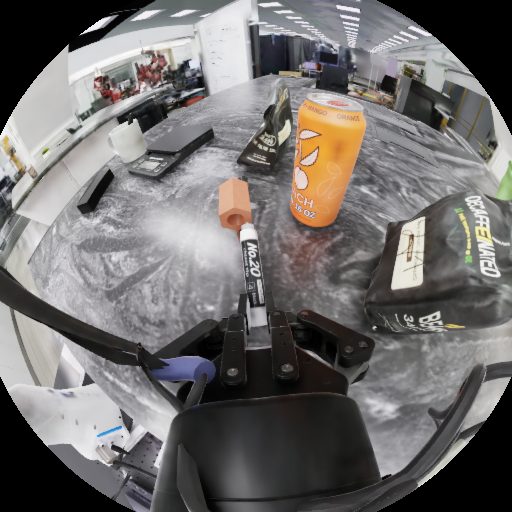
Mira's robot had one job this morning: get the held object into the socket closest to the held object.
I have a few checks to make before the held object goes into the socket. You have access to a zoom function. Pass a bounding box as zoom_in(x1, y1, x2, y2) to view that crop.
zoom_in(180, 200, 290, 310)
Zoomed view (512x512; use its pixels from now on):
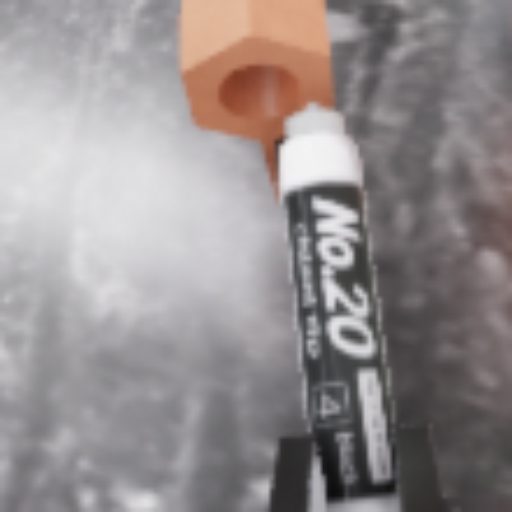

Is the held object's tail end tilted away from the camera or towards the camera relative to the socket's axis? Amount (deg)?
Away, 18°

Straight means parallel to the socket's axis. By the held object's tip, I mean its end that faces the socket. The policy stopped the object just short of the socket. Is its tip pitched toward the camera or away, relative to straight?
Its tip is pitched toward the camera.

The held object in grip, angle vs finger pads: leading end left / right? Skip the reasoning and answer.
Left

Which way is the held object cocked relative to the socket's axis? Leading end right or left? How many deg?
Left, 1°

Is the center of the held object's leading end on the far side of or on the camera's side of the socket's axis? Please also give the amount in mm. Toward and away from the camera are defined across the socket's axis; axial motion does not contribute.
Camera's side, 1.0 mm
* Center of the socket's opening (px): (259, 92)
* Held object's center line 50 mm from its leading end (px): (339, 327)
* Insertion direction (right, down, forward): [-0.11, -0.85, 0.51]
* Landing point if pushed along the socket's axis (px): (310, 85)
